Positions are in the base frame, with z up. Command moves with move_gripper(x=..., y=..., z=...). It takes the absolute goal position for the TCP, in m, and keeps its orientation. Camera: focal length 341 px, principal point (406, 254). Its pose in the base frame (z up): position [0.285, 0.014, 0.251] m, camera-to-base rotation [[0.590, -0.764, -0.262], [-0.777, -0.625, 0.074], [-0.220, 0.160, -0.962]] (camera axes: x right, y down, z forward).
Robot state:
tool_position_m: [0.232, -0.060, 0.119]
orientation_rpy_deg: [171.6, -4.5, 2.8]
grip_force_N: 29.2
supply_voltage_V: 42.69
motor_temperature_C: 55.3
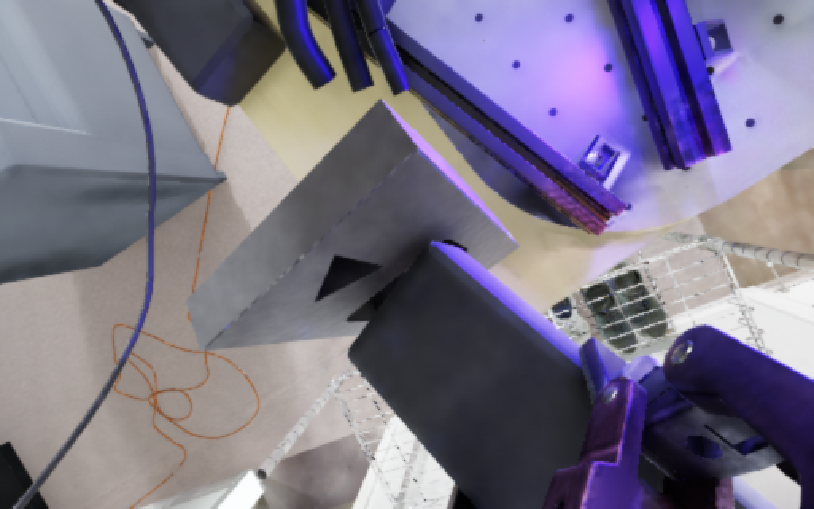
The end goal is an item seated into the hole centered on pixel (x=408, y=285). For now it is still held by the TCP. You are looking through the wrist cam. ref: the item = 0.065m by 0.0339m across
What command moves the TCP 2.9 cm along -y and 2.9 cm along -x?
move_gripper(x=0.203, y=-0.089, z=0.119)
